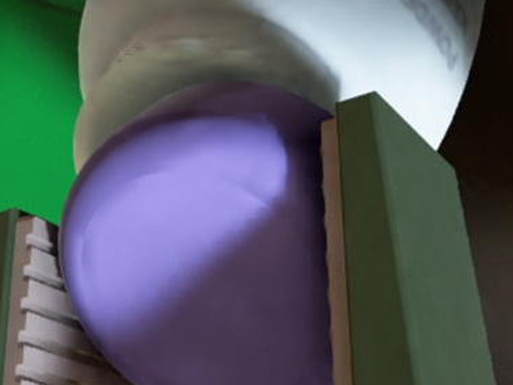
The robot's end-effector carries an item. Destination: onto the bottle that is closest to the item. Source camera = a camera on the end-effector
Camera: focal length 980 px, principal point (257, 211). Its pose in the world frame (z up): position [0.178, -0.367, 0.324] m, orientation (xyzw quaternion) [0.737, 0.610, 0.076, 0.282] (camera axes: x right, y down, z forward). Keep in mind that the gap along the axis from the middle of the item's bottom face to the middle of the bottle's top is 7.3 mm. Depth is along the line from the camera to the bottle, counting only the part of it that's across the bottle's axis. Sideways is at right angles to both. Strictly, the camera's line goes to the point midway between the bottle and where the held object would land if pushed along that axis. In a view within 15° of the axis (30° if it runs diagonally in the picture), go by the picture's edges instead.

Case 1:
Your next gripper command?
Swing the item's rear end 9° right and 3° farther from the camera, pivoting on its leading end. Shift the item 10 mm left. Then push it straight on.
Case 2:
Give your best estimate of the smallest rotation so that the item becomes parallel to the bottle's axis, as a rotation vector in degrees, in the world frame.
[-5, 7, 0]
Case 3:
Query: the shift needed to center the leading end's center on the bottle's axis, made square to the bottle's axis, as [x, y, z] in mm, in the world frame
[-5.8, -7.6, 0.0]
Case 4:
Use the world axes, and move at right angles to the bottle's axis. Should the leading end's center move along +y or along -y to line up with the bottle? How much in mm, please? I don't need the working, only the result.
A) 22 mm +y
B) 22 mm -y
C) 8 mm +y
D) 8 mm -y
D
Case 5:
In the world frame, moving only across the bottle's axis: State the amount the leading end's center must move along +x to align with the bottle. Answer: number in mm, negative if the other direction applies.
-6
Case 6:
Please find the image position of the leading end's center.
(249, 232)
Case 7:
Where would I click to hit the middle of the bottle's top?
(200, 174)
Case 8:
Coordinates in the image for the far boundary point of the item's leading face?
(189, 340)
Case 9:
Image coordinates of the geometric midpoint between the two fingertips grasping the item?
(213, 207)
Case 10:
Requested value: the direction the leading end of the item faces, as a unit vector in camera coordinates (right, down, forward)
[0.34, -0.40, 0.85]
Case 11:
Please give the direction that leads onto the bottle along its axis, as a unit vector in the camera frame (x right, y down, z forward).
[0.23, -0.51, 0.83]
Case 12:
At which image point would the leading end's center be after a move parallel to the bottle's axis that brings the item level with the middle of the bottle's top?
(262, 205)
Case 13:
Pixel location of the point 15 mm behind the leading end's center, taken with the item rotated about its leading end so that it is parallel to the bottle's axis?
(219, 298)
